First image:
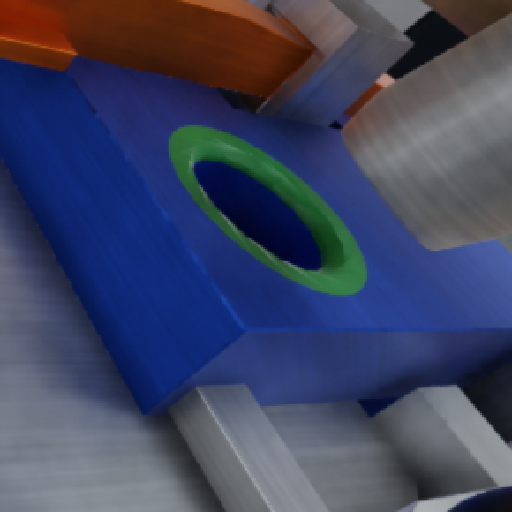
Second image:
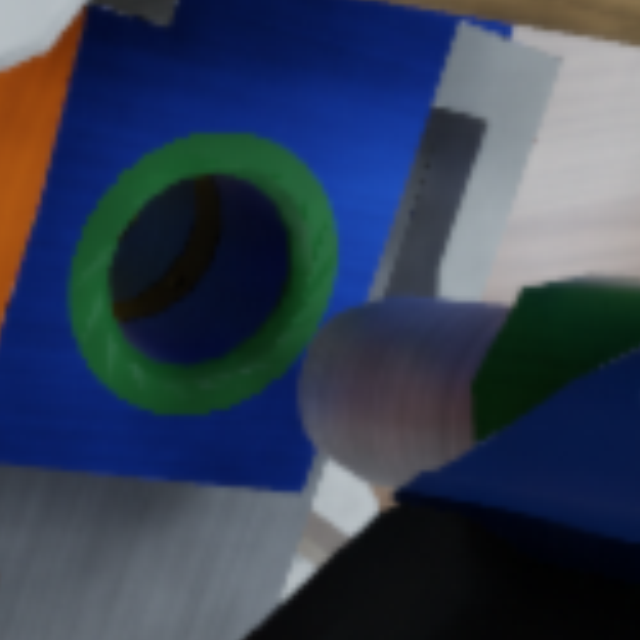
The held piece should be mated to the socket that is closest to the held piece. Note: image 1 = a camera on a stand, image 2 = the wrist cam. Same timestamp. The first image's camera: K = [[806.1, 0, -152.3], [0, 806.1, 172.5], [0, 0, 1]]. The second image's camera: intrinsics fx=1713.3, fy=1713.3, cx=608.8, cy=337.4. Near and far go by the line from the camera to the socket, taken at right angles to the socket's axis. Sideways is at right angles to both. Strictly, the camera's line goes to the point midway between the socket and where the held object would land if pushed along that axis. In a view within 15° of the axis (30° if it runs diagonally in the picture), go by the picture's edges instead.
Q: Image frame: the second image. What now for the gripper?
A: Swing the held piece's back end 17 degrees toward the bottom of the picture and 3 degrees nearer to the camera, pivoting on its leading end. Shift the held piece 1.5 mm toward the top of the picture and 10.7 mm nearer to the camera. Then slide it straight in.
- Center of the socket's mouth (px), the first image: [265, 203]
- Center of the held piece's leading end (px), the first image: [384, 188]
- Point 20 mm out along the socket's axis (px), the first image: [401, 76]
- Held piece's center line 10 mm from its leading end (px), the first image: [493, 132]
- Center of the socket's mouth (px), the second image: [210, 276]
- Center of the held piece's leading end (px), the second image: [355, 385]
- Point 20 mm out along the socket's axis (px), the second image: [328, 348]
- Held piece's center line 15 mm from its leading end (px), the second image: [481, 402]
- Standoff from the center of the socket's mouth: 12.6 mm
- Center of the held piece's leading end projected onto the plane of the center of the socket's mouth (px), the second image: [283, 340]
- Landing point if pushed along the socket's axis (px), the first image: [292, 266]
